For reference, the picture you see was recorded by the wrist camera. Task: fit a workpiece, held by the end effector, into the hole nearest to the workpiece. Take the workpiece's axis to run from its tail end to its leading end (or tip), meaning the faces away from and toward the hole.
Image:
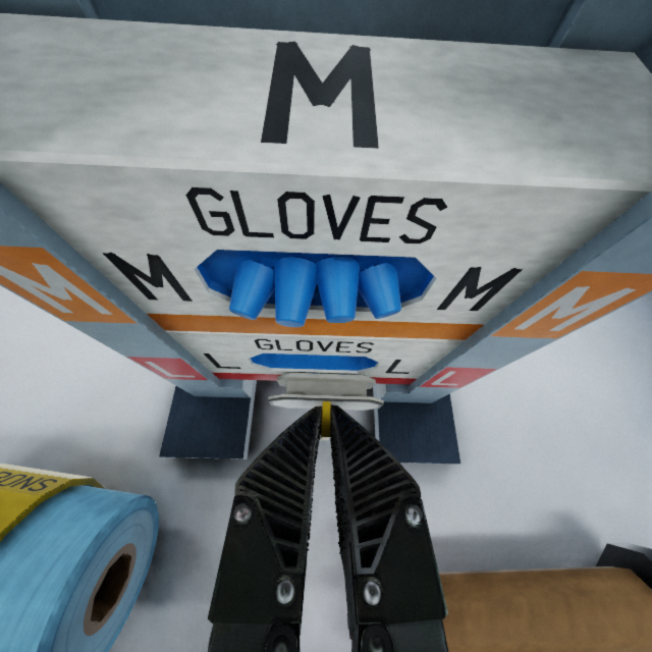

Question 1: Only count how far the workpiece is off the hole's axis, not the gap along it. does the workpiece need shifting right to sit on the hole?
no
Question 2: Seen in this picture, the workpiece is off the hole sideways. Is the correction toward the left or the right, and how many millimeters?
Toward the left, 6.2 mm
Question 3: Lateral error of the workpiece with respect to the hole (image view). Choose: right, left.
Right
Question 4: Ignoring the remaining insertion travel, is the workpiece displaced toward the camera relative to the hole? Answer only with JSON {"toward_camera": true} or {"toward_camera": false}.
{"toward_camera": false}
